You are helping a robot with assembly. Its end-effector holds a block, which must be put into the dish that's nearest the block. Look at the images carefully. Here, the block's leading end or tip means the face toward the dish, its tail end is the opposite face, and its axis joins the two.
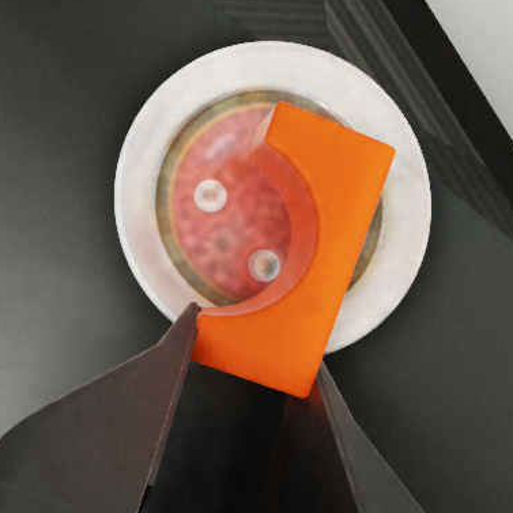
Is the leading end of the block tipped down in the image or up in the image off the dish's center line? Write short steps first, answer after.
Leading end at (270, 252)
20 mm back along its center line: (285, 251)
If it were straight, that would be at (286, 245)
The difference has a component of 5.7 px down in the image
At about 4.28 px/mm, that's 5.7 / 4.28 = 1.3 mm
Its tail end leans asin(1.3 / 20) = 4° that way, so its leading end points up in the image
Answer: Up

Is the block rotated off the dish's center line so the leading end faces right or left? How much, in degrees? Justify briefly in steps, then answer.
Leading end at (270, 252)
20 mm back along its center line: (285, 251)
If it were straight, that would be at (286, 245)
The difference has a component of 0.8 px left
At about 4.2 px/mm, that's 0.8 / 4.2 = 0.2 mm
Its tail end leans asin(0.2 / 20) = 1° that way, so its leading end points right
Answer: Right, 1°

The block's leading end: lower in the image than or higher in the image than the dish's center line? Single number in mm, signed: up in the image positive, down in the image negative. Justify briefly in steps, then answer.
Leading end at (270, 252), dish at (279, 200)
Gap along the axis ≈ 2.6 mm
Pushed straight in, it lands at (268, 253)
Its miss has a component of 52.8 px down in the image
Scale that way ≈ 3.73 px/mm
Offset = 52.8 / 3.73 = 14.2 mm
Answer: -14.2
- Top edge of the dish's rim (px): (279, 47)
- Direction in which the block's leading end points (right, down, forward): [-0.16, -0.02, 0.99]
